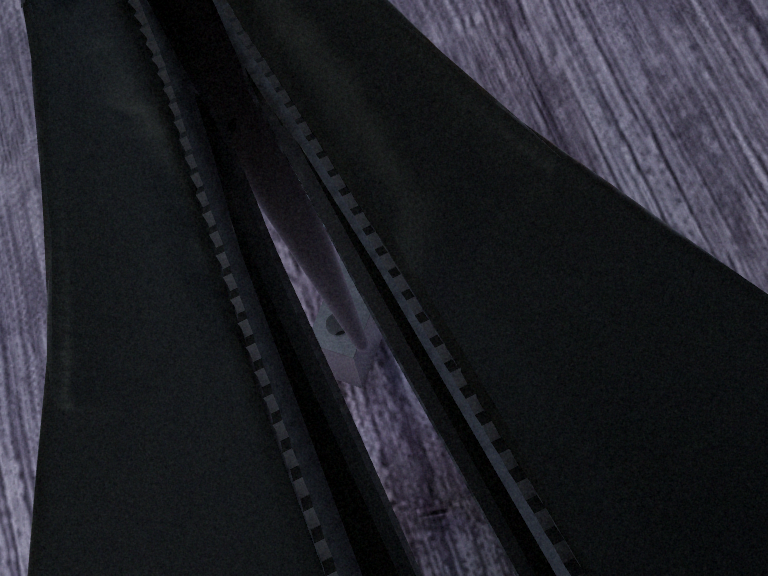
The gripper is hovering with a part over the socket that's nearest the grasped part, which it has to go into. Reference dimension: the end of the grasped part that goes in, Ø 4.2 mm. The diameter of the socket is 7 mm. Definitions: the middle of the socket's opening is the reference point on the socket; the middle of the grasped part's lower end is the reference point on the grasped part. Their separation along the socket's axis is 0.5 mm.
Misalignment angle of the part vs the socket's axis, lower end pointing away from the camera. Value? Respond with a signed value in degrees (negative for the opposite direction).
+9
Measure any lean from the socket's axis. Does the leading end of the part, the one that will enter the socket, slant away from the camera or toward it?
away
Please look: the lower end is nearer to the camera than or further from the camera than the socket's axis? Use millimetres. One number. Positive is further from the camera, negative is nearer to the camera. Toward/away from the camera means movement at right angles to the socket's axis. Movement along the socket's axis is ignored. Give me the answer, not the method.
-9.2
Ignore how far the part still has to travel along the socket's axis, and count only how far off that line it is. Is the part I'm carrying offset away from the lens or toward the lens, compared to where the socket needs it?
It's offset toward the lens.
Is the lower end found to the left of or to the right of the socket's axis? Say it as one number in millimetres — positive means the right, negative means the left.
+5.2
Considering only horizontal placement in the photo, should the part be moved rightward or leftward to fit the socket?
It should be moved leftward.
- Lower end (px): (363, 347)
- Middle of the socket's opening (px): (337, 323)
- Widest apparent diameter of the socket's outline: 24 px
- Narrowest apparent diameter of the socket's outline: 23 px
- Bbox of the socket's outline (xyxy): [325, 312, 349, 335]
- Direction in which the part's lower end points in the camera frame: [0.05, 0.21, 0.98]
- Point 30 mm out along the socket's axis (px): (325, 286)
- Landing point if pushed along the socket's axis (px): (363, 347)
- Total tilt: 9 deg
